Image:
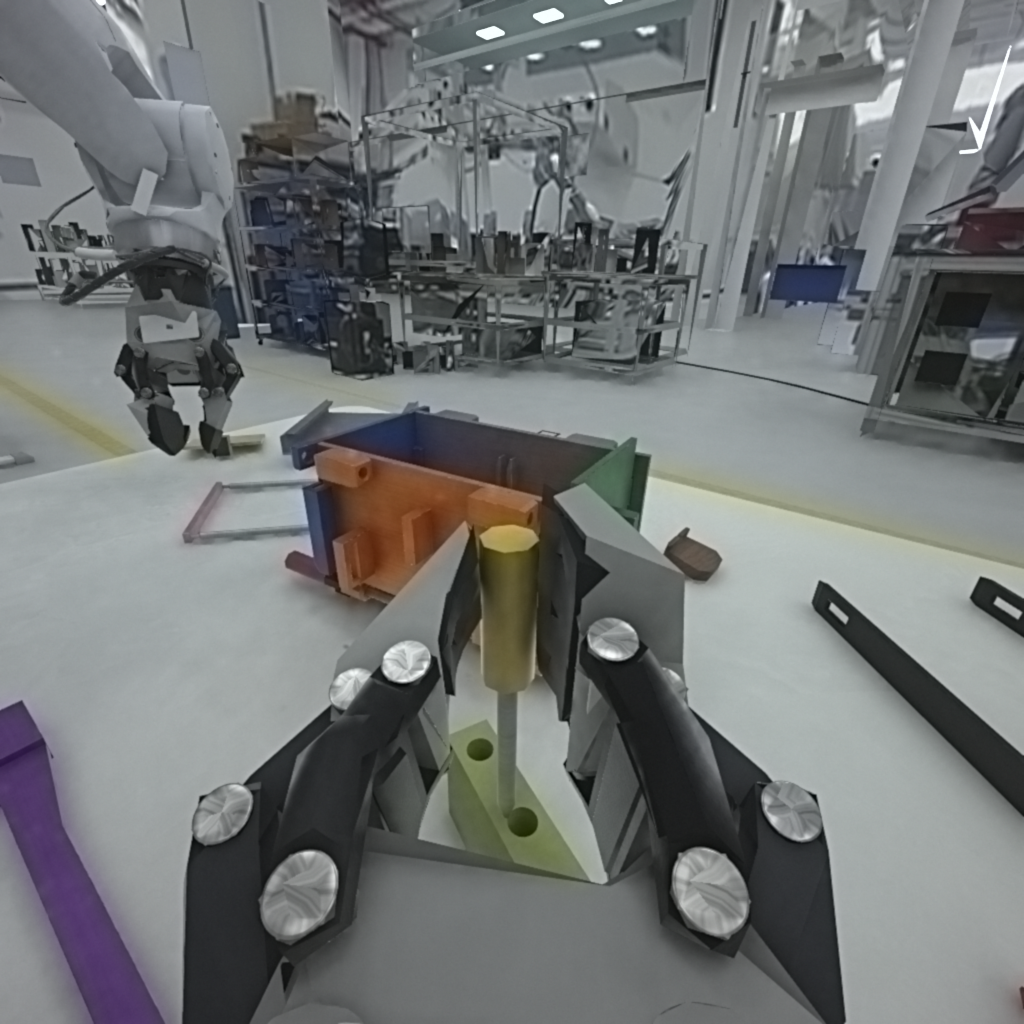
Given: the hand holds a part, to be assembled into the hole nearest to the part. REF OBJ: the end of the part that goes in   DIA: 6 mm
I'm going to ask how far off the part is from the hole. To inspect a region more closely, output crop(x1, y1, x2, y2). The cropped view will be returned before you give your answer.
crop(450, 740, 560, 850)
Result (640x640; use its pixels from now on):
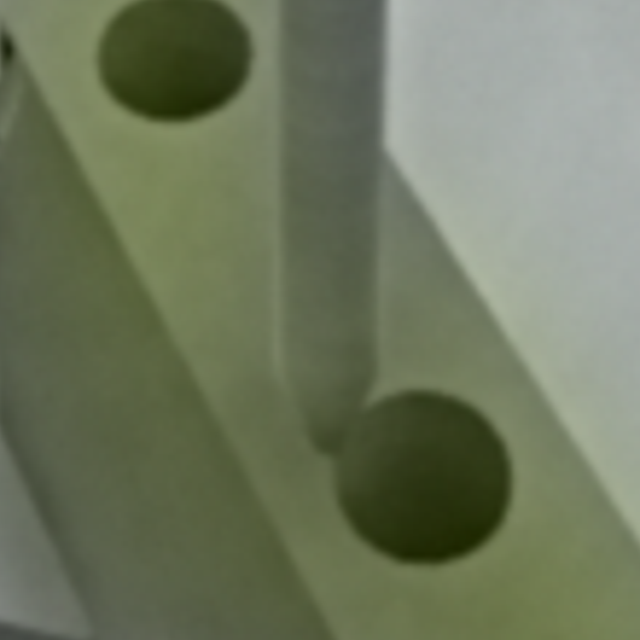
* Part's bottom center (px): (327, 441)
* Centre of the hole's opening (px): (423, 475)
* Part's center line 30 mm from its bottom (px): (331, 65)
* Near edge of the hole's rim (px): (420, 566)
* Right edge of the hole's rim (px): (514, 481)
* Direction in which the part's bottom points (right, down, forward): [-0.01, 0.91, 0.42]
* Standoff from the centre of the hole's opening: 1 mm
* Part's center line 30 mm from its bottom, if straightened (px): (340, 74)
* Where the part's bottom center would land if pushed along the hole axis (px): (326, 457)

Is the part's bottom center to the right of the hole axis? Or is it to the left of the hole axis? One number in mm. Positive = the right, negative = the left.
-6

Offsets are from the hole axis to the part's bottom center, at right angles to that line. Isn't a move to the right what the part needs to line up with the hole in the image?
Yes

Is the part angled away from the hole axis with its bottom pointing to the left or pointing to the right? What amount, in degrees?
Right, 1°

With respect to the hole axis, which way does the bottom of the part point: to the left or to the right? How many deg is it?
Right, 1°
